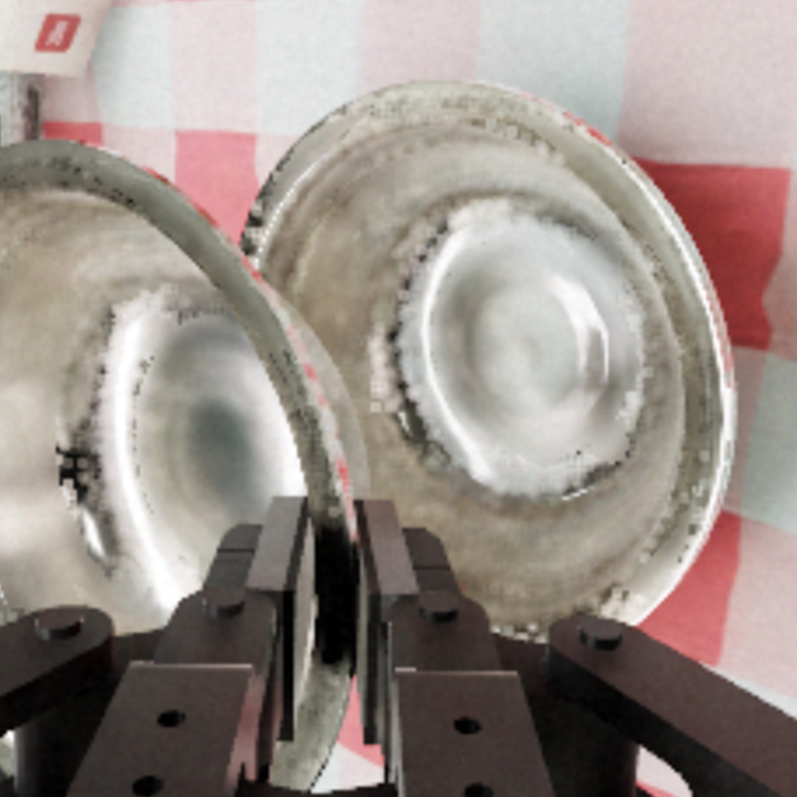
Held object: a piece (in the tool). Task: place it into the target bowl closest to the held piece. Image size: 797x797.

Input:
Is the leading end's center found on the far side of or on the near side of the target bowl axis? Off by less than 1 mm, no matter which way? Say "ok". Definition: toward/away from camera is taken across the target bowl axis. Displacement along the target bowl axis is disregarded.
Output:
Far side

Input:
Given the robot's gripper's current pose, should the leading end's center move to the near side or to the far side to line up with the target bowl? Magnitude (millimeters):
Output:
33 mm to the near side
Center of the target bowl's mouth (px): [431, 382]
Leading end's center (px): [226, 455]
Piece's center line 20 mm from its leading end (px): [158, 478]
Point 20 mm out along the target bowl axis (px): [376, 403]
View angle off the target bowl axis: 38.1°
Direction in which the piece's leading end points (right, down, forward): [0.58, -0.14, 0.80]
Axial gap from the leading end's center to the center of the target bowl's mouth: 36 mm
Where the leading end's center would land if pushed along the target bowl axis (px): [333, 415]
